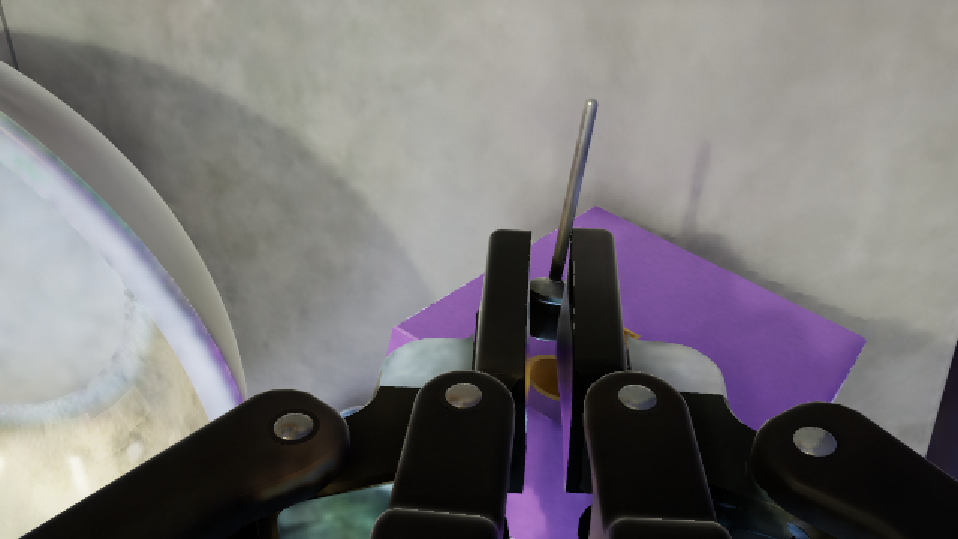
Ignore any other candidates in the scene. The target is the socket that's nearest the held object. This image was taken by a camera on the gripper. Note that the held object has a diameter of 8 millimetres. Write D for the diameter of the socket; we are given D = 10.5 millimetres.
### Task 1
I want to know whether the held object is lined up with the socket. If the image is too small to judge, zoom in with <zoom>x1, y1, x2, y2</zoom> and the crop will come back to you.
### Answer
<zoom>310, 150, 650, 490</zoom>
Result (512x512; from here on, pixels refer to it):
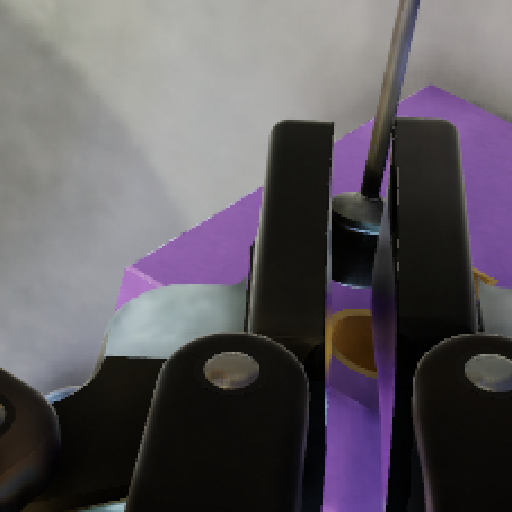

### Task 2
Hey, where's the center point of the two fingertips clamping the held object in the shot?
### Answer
[362, 186]

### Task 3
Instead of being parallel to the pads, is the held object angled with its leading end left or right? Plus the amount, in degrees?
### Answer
left, 8 degrees

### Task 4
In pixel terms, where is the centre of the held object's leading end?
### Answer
[352, 275]

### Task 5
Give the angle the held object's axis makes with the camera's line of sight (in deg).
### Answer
66 degrees

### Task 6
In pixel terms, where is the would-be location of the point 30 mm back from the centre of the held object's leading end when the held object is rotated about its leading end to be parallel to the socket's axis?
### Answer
[435, 25]

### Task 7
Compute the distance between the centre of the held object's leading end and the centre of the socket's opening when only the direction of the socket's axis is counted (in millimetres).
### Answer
10.4 mm

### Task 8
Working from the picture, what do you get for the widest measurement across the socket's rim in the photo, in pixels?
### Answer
93 px

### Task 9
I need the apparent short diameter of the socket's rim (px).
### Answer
53 px

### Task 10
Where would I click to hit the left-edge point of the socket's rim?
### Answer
[331, 328]

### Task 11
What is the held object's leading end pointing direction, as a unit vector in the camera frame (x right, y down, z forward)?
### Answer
[-0.16, 0.92, 0.36]

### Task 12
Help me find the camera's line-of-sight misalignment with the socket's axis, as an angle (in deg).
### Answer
55 degrees

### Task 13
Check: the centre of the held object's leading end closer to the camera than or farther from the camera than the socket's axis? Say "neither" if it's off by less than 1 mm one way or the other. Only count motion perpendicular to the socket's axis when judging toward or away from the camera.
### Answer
closer

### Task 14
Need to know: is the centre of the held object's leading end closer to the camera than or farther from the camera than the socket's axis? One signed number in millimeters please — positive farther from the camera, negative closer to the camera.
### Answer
-4.3

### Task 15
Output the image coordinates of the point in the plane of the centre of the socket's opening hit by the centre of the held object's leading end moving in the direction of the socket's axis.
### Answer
[328, 350]

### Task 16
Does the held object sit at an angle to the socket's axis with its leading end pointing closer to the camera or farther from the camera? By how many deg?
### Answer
closer, 8 degrees

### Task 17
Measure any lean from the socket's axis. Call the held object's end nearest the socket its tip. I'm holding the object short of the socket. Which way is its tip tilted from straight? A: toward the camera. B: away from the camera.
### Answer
A

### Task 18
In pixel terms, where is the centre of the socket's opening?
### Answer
[375, 343]

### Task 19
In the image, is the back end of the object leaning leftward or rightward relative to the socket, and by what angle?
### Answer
Leftward, 6°

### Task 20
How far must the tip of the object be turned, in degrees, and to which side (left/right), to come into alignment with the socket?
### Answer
6 degrees, left

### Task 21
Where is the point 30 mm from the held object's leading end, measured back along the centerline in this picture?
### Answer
[408, 4]
